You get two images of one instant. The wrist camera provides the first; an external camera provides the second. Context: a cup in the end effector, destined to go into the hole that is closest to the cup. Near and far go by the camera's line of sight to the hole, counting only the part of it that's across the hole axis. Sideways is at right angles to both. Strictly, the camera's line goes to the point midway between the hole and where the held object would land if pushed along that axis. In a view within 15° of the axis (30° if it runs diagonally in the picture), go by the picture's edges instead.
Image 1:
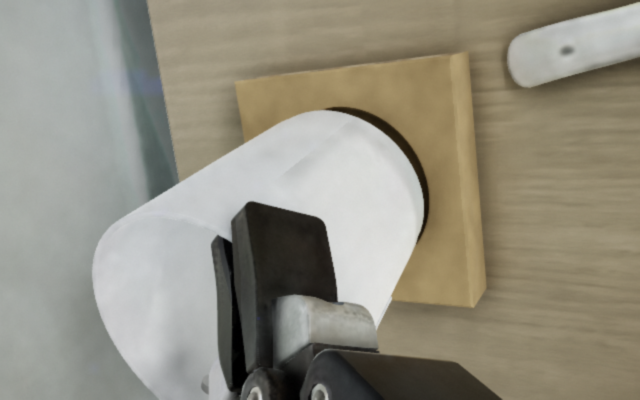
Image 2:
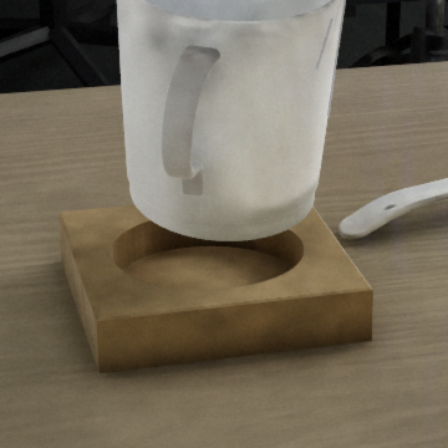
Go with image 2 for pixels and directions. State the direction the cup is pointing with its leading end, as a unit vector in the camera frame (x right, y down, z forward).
[-0.07, 0.81, 0.58]
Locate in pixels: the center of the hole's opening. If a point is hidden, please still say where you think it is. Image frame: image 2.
(207, 248)
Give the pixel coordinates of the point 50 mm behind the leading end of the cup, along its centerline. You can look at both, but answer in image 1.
(269, 267)
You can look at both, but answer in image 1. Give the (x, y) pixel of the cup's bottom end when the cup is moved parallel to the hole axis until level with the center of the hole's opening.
(360, 180)
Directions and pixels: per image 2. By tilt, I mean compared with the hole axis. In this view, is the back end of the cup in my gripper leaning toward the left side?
No
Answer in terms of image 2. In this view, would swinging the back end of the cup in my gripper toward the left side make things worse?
No
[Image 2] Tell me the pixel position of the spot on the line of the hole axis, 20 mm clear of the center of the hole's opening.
(206, 196)
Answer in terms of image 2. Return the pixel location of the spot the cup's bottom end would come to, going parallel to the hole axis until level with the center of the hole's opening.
(223, 242)
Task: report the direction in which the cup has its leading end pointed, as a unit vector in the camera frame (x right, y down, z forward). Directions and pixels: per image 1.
[0.43, -0.44, 0.78]
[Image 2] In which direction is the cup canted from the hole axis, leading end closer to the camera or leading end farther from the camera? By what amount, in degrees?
farther, 10°
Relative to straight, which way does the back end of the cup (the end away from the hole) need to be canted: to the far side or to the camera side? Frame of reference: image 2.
Far side
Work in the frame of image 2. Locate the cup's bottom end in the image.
(222, 191)
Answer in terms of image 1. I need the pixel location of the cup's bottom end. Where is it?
(338, 194)
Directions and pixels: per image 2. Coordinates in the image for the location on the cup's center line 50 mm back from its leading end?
(227, 63)
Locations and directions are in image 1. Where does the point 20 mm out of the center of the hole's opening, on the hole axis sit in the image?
(323, 205)
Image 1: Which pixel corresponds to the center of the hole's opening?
(347, 191)
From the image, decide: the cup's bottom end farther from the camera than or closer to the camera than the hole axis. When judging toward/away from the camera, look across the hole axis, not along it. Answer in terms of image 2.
farther
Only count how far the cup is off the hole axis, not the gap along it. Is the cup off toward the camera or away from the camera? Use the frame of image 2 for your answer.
away from the camera
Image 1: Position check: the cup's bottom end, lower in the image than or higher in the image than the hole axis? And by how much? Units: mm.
higher, 0.9 mm
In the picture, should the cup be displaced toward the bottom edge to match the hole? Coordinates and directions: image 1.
Yes
